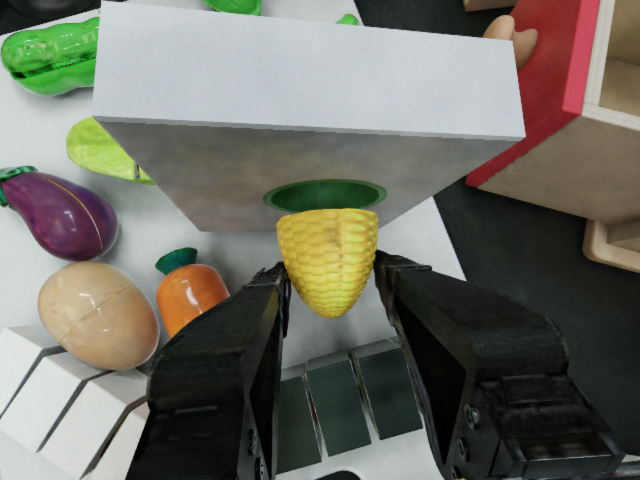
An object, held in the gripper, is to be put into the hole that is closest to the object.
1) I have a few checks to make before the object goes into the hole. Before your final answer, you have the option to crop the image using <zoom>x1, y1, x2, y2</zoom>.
<zoom>220, 160, 450, 390</zoom>
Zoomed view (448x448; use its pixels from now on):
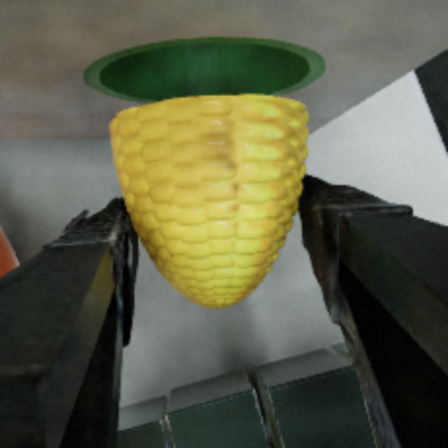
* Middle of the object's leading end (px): (208, 118)
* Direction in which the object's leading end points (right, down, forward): [-0.05, -0.98, 0.17]
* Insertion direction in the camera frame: [-0.03, -0.99, 0.17]
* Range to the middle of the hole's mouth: 13.6 cm
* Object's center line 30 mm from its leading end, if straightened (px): (213, 265)
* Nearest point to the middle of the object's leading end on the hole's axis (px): (205, 112)
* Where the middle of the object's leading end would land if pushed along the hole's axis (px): (207, 84)
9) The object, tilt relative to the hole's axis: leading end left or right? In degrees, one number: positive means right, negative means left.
-1
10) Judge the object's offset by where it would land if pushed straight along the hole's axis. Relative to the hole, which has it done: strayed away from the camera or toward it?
away
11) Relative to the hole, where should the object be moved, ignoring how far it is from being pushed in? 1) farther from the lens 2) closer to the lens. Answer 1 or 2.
2
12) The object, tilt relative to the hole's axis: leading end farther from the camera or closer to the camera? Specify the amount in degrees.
0°
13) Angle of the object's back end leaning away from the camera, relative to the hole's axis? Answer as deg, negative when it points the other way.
0
